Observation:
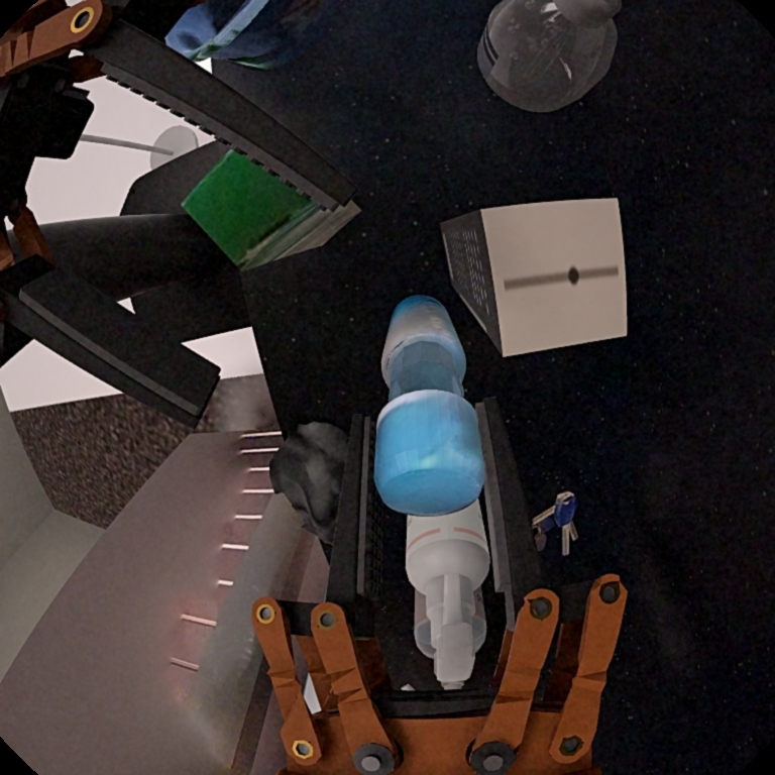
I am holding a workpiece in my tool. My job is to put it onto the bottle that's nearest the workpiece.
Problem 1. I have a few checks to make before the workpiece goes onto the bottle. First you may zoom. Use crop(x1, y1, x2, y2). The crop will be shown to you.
crop(290, 350, 530, 590)
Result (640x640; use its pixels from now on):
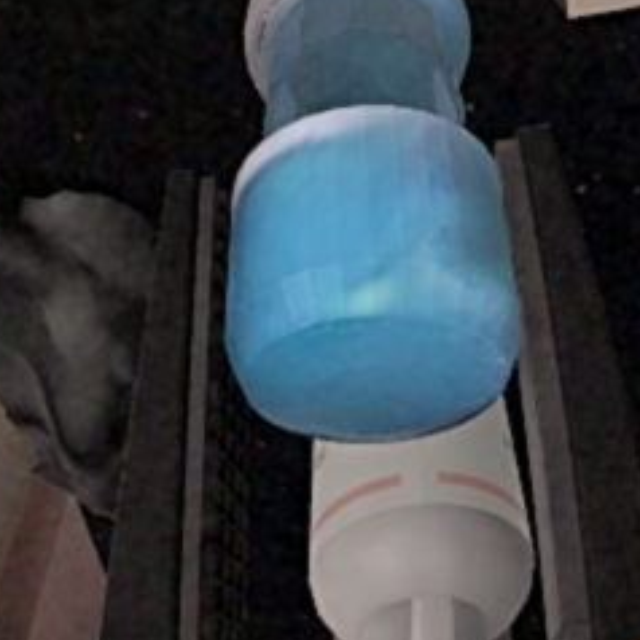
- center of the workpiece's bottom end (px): (367, 202)
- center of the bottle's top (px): (363, 125)
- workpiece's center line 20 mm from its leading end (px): (373, 319)
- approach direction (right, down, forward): [0.06, -0.41, 0.91]
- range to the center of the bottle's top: 15.4 cm
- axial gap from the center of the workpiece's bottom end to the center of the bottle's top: 20.2 mm
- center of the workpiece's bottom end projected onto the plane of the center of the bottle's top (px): (363, 138)
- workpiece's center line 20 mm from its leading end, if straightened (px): (372, 283)
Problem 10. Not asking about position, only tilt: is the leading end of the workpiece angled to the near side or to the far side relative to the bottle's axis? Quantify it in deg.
19° to the near side
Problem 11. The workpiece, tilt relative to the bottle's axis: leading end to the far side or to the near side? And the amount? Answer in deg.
19° to the near side
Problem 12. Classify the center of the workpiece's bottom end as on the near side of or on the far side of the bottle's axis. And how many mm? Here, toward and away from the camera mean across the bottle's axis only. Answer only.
2.5 mm to the far side
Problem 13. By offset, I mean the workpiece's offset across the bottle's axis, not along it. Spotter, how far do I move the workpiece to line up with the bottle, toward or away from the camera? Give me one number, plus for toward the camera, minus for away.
+2.5 mm
